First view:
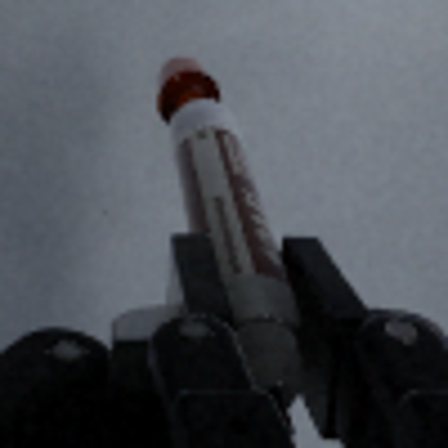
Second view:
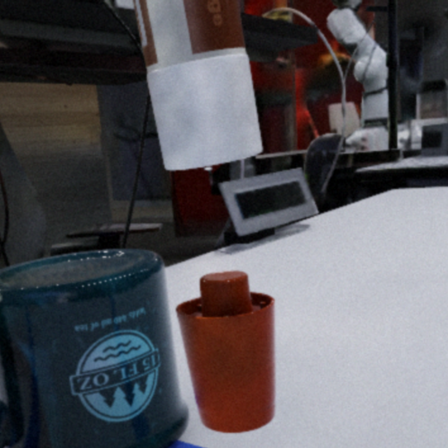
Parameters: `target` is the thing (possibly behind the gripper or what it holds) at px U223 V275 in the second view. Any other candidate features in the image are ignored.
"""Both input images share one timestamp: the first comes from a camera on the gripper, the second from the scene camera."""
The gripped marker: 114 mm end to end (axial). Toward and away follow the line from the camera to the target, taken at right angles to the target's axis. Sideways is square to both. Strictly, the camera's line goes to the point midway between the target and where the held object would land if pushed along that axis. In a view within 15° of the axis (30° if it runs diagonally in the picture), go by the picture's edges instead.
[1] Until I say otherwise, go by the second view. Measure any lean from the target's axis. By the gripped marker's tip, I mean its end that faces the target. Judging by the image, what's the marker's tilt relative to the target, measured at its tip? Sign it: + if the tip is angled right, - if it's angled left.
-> 4°

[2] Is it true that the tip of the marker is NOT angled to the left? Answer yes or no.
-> yes

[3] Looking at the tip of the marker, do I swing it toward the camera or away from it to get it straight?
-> Toward

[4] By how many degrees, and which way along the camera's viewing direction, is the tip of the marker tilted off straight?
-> 3° away from the camera

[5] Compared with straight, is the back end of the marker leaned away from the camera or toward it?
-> Toward the camera
